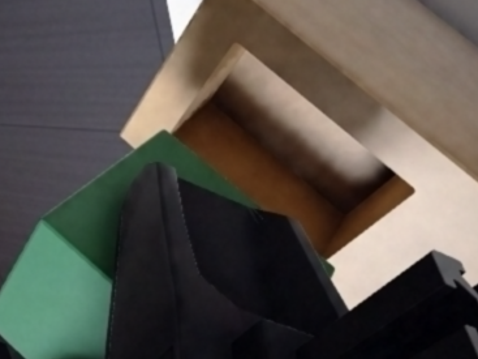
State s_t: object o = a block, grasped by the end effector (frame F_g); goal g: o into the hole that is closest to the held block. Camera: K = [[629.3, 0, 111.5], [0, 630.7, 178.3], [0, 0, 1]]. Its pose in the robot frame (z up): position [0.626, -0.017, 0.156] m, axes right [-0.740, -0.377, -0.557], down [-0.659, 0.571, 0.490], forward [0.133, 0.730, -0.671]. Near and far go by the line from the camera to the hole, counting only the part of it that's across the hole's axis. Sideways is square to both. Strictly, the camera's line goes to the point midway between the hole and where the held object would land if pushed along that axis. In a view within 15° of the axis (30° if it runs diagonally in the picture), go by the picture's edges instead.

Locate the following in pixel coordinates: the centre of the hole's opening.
(277, 162)
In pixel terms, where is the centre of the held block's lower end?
(209, 240)
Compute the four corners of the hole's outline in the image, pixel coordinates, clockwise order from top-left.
(235, 40), (417, 190), (313, 269), (164, 140)
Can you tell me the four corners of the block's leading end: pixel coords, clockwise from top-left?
(164, 126), (337, 267), (252, 345), (104, 217)
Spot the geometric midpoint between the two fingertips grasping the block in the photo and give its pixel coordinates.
(154, 277)
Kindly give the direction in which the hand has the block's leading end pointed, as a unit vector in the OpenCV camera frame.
[0.50, -0.38, 0.78]
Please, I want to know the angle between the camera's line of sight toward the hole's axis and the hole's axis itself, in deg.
37
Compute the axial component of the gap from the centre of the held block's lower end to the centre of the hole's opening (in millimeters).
25.2
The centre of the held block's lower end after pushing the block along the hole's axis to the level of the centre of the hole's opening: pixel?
(263, 174)
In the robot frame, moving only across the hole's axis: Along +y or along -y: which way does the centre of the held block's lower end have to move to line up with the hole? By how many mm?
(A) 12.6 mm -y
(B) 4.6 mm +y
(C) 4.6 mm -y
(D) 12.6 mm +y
C
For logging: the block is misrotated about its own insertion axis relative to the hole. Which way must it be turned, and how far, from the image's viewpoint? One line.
clockwise 3 degrees
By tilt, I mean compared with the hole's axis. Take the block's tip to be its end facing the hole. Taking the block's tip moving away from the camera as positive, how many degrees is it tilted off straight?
9°
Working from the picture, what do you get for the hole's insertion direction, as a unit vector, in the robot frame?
[0.00, 0.00, -1.00]
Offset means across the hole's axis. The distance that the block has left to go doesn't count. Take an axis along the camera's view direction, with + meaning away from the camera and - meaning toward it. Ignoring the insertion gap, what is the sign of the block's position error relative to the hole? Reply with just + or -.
+
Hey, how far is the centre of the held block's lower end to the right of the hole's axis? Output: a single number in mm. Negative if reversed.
-0.7
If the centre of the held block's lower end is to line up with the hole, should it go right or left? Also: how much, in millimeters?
0.7 mm right
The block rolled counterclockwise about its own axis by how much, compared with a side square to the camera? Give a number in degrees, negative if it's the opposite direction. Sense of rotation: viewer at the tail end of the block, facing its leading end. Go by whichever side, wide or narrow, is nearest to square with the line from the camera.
0
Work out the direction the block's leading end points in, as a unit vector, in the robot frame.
[-0.02, 0.16, -0.99]
